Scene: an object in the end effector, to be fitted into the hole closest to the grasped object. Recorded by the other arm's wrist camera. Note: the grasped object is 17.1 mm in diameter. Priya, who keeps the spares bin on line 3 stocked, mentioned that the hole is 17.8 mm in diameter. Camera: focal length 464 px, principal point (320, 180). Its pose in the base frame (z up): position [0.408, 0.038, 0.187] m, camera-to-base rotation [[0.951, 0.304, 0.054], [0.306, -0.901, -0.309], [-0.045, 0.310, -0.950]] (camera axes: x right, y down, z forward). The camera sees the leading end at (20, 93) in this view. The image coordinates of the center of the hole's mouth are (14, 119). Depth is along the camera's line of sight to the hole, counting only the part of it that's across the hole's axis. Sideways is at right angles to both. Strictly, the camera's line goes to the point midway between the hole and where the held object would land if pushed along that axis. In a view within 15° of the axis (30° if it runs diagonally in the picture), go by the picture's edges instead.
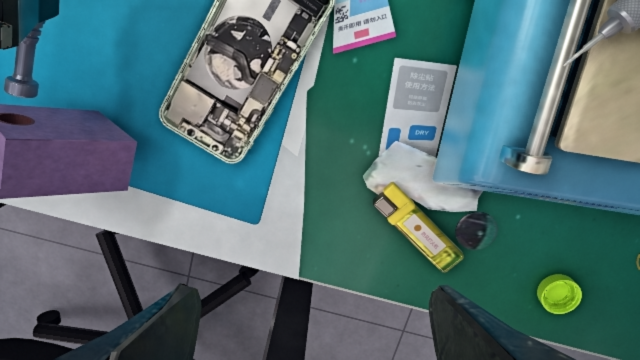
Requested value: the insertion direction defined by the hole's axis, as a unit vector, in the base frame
[0.00, -1.00, 0.00]
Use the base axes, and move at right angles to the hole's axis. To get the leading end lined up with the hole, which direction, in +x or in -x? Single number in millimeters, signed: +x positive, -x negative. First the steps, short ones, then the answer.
Move right ≈ -1.8 mm, along [0.85, 0.00, -0.53]
Move away from the camera ≈ 3.5 mm, along [-0.53, 0.00, -0.85]
x: -1.8 × 0.85 + 3.5 × -0.53 = -3.4 mm
Answer: -3.4
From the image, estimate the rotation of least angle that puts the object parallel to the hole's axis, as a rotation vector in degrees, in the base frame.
[0, 0, 0]
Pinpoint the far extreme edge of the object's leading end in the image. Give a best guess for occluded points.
(21, 89)
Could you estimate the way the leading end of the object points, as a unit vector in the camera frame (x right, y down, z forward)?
[-0.31, 0.90, 0.31]
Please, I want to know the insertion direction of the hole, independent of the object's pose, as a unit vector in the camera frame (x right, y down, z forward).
[-0.31, 0.90, 0.31]
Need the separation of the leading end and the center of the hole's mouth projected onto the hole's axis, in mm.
17.8 mm
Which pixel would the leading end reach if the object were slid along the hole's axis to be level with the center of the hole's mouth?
(17, 121)
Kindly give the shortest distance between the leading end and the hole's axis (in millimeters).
3.9 mm
